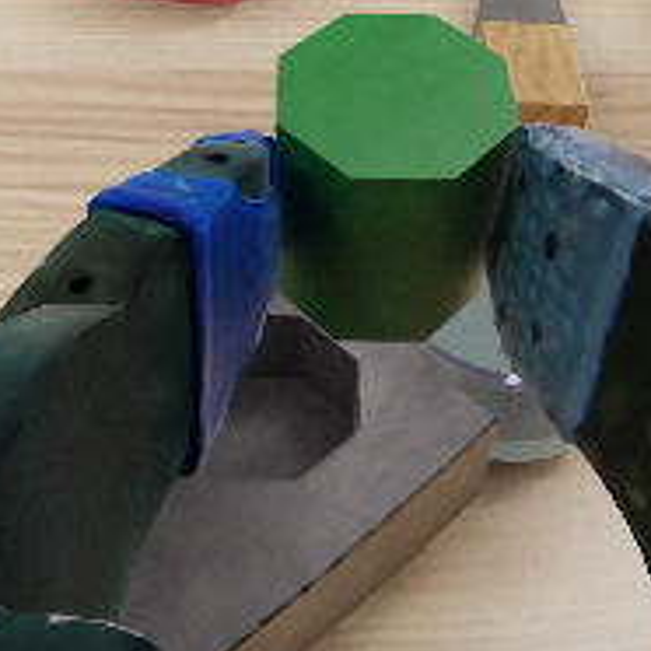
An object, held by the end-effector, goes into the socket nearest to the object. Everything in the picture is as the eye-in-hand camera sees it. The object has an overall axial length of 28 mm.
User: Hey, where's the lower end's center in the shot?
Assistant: (377, 258)

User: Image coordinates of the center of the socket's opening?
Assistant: (256, 392)

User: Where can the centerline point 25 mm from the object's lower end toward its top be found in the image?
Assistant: (393, 109)

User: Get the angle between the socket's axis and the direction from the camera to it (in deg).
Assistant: 37 degrees

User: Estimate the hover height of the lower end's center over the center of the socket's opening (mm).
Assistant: 29.8 mm

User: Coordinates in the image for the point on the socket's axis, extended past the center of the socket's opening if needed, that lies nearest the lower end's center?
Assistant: (251, 245)

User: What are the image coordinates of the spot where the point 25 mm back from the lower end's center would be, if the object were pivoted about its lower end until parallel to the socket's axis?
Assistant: (390, 91)

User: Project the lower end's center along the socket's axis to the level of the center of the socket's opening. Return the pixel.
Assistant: (364, 405)

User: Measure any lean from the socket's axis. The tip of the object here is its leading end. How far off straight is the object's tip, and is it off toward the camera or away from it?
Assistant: 6°, away from the camera

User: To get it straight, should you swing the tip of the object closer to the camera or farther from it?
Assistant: closer

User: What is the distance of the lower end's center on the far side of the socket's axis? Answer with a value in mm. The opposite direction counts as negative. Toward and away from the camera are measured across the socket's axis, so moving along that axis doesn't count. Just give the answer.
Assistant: -1.8

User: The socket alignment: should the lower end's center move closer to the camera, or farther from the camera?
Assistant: farther

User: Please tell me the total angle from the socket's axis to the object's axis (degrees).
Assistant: 6 degrees
